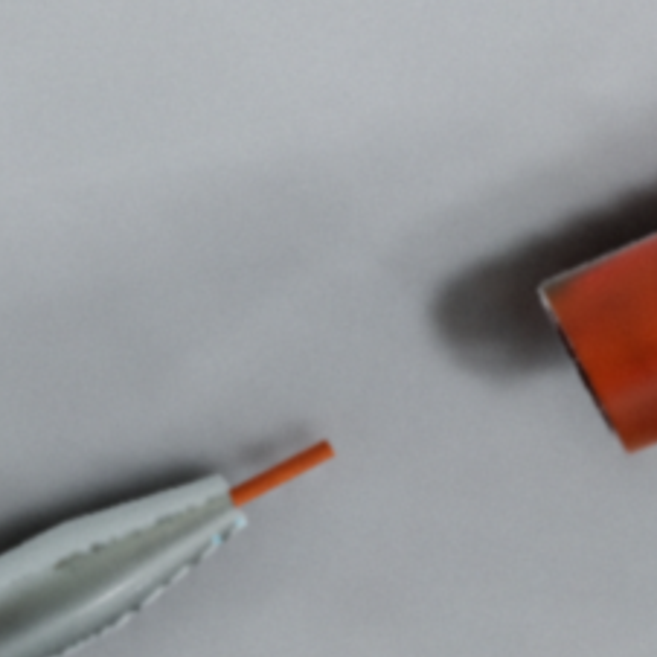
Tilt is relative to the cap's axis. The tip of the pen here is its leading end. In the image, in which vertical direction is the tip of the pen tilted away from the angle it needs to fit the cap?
Up
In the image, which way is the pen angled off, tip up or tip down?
Tip up
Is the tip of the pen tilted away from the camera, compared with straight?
Yes
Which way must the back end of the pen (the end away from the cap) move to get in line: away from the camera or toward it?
Away from the camera
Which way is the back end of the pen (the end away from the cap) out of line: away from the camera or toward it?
Toward it
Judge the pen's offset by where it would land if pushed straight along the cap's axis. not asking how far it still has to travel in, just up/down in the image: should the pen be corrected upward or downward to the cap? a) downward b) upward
a
